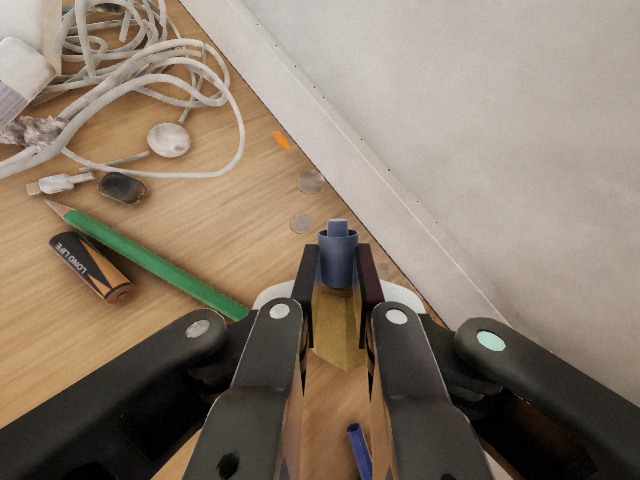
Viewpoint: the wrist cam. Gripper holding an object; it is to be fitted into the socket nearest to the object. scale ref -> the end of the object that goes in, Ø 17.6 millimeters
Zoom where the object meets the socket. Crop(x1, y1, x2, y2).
crop(260, 190, 450, 380)
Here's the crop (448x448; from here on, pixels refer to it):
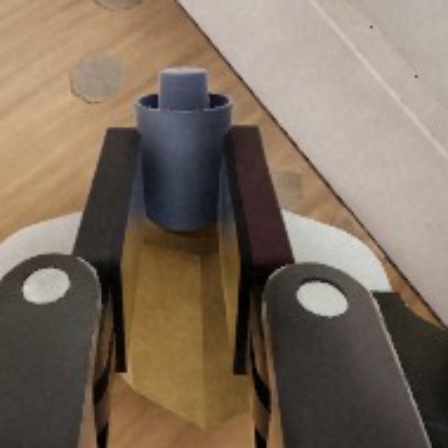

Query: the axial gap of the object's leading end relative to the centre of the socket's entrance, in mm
7.2 mm

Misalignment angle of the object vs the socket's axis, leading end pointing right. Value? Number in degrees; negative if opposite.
-2

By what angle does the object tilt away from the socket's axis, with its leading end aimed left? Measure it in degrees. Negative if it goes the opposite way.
2

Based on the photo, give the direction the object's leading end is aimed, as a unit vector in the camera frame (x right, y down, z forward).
[0.03, 0.97, 0.24]

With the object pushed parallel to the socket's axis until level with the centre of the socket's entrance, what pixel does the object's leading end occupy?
[185, 247]

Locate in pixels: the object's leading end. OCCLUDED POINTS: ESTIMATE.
[183, 214]

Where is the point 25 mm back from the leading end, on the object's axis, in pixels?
[183, 87]

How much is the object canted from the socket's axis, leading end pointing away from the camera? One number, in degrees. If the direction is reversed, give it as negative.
-2

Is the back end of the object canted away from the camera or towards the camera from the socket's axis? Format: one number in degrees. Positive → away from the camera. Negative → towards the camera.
2

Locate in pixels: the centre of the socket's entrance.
[202, 212]

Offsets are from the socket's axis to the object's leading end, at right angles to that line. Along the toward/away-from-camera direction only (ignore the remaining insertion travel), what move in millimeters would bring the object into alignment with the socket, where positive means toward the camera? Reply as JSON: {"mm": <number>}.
{"mm": -15.3}

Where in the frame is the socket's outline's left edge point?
[150, 213]

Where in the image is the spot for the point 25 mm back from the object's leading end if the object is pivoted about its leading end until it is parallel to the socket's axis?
[179, 88]

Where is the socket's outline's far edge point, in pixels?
[200, 191]
